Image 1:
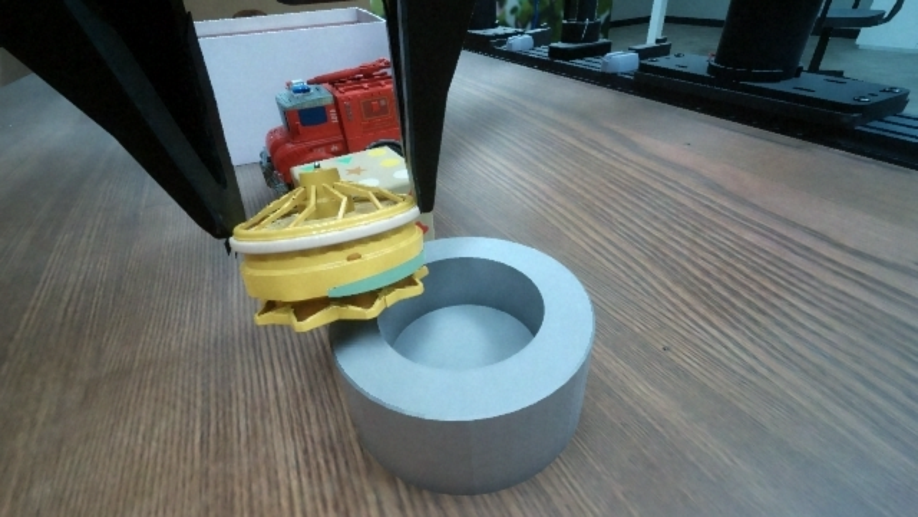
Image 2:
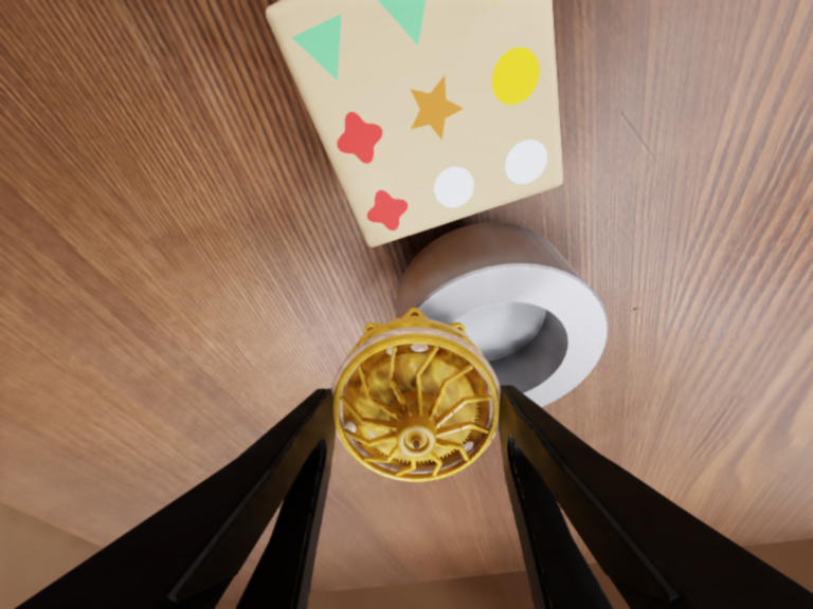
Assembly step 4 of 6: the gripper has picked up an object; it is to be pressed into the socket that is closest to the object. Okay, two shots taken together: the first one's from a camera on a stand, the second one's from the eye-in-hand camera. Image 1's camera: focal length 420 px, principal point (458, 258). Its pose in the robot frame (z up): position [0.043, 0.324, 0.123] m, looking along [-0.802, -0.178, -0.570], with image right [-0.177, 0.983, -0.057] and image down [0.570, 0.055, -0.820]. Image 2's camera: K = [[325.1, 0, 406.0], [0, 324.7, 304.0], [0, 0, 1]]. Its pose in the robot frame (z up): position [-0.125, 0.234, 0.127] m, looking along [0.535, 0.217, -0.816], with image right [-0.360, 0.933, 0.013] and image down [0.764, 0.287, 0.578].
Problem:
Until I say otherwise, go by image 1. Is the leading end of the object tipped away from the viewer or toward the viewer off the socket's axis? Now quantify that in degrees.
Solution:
Toward, 19°
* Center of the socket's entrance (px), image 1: (460, 304)
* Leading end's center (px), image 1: (346, 293)
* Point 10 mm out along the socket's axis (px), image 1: (458, 279)
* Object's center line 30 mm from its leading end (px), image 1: (322, 192)
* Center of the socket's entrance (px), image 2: (499, 356)
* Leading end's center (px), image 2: (414, 373)
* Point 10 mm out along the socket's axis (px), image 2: (505, 375)
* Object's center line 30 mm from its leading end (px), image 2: (415, 427)
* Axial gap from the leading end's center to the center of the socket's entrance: 10.0 mm
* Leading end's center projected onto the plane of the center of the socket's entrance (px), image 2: (413, 354)
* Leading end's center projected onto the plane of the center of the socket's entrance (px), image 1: (353, 319)

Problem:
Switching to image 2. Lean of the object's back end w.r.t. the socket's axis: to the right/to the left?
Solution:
Right

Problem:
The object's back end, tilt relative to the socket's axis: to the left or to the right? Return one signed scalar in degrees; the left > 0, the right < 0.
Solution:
-3
